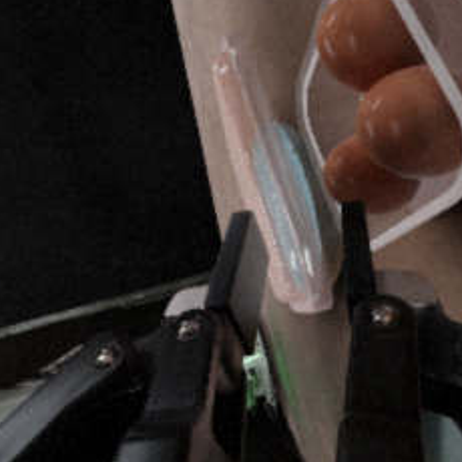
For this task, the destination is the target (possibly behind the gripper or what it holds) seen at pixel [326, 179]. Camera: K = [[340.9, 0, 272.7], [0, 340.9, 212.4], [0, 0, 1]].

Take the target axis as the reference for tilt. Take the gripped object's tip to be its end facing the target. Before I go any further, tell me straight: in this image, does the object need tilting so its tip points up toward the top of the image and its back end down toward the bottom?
No

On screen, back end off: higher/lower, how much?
Lower, 4.0°

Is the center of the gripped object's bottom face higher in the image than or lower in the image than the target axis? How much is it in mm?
Higher, 0.1 mm

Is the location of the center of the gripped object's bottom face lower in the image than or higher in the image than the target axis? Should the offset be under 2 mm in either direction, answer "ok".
ok

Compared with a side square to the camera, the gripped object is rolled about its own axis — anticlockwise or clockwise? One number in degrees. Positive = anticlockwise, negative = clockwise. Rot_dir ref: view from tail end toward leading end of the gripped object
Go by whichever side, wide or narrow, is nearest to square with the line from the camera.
18.4

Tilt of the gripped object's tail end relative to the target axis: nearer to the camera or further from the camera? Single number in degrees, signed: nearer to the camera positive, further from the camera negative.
-7.6

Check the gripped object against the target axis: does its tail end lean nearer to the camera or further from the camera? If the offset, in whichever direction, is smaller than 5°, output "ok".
Further

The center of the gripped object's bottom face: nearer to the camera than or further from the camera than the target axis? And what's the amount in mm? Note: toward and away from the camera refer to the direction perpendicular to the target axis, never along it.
Hard to tell from this view: probably between 6.0 mm nearer and 4.0 mm further. A closer look or another angle would help.
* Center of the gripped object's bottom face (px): x=275, y=191
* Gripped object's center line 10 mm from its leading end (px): x=253, y=197
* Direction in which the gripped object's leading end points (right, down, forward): [0.95, -0.29, 0.11]
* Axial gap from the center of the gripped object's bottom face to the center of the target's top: 26.1 mm
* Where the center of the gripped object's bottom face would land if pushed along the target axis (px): x=329, y=178
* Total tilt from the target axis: 8.6°
